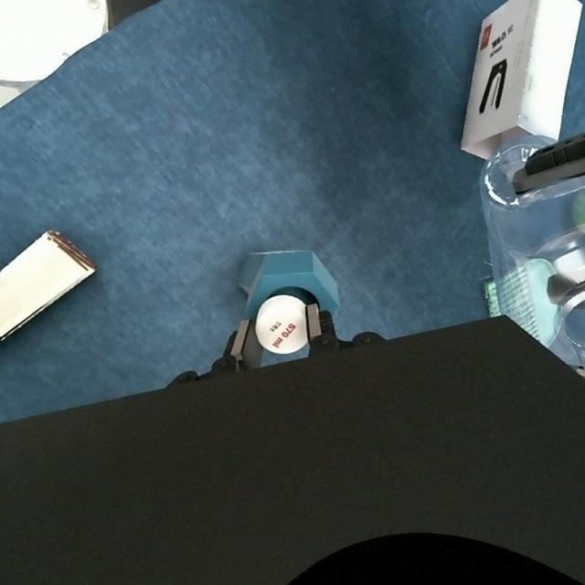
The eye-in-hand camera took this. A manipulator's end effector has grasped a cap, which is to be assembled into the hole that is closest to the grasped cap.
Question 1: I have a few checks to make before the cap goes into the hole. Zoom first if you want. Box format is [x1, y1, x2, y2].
[210, 230, 340, 360]
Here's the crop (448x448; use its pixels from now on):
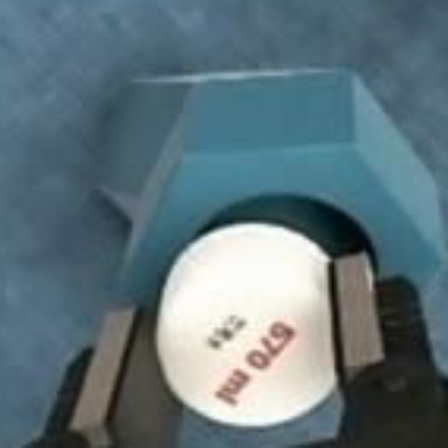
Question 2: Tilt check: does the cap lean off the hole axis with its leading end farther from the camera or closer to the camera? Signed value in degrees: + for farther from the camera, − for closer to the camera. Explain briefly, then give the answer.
If it were straight, the cap would be seen about 39° from end-on
It's seen about 31° from end-on
Its tail end leans 39 - 31 = 8° closer to the camera, so its leading end points farther from the camera
So: +8
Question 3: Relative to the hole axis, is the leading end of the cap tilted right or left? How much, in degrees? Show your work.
Leading end at (254, 301)
10 mm back along its center line: (252, 331)
If it were straight, that would be at (252, 337)
The difference has a component of 0.2 px right
At about 5.75 px/mm, that's 0.2 / 5.75 = 0.0 mm
Its tail end leans asin(0.0 / 10) = 0° that way
So: 0°
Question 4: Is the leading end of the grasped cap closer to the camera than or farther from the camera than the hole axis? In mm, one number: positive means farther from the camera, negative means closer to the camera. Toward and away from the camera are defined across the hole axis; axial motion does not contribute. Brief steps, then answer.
Leading end at (254, 301), hole at (282, 273)
Gap along the axis ≈ 3.0 mm
Pushed straight in, it lands at (255, 291)
Its miss has a component of 19.3 px farther from the camera
Scale that way ≈ 4.34 px/mm
Offset = 19.3 / 4.34 = 4.4 mm
So: +4.4
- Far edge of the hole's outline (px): (277, 346)
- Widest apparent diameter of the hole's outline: 192 px
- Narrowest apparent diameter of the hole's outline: 151 px
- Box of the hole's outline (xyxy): [187, 193, 378, 345]
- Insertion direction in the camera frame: [0.02, -0.56, 0.83]
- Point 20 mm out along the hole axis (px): (279, 346)
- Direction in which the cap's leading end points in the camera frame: [0.01, -0.45, 0.89]
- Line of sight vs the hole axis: 37°
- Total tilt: 8°
